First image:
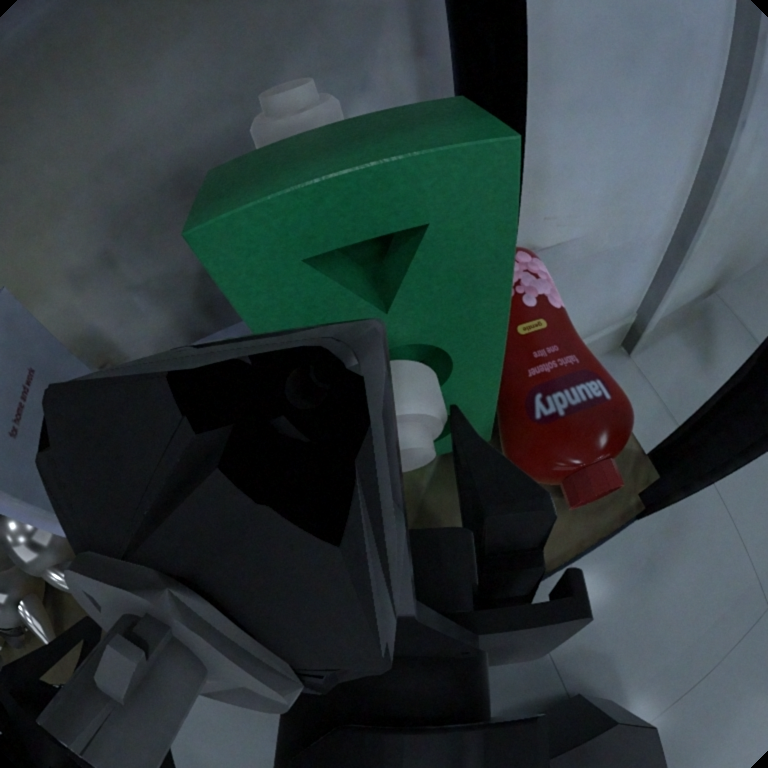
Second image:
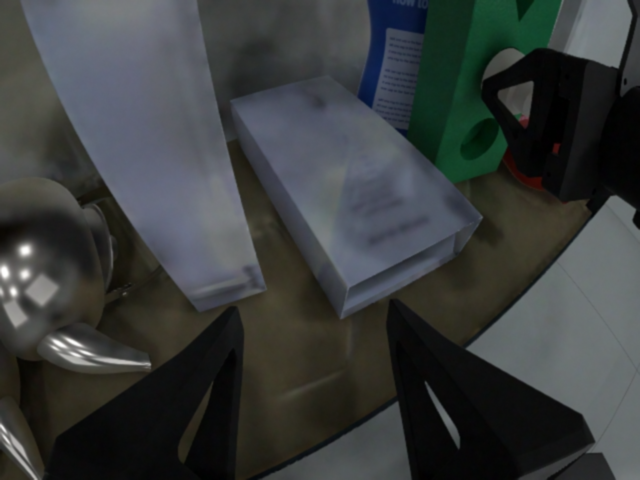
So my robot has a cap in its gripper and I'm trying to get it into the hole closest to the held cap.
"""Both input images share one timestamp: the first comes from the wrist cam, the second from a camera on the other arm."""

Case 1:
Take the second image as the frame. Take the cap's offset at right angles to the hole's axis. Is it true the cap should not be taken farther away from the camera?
No

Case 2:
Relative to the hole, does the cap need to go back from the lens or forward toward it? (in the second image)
Back from the lens, 9.0 mm.
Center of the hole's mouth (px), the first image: (405, 377)
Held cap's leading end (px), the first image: (388, 391)
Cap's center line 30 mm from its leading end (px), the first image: (402, 454)
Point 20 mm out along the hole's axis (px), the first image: (415, 415)
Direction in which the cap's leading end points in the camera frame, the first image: [-0.18, -0.83, 0.53]
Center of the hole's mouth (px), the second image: (503, 74)
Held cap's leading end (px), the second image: (503, 76)
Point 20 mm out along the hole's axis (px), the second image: (521, 87)
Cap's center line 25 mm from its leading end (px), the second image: (526, 94)
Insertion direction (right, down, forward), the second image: [-0.35, -0.77, 0.53]
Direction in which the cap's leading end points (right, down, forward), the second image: [-0.34, -0.77, 0.53]
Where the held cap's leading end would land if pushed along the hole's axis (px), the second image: (496, 71)
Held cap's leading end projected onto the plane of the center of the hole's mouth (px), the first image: (385, 379)

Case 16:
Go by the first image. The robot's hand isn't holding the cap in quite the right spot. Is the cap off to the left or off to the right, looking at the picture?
It's off to the left.

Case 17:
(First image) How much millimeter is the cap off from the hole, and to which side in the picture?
8.9 mm to the left
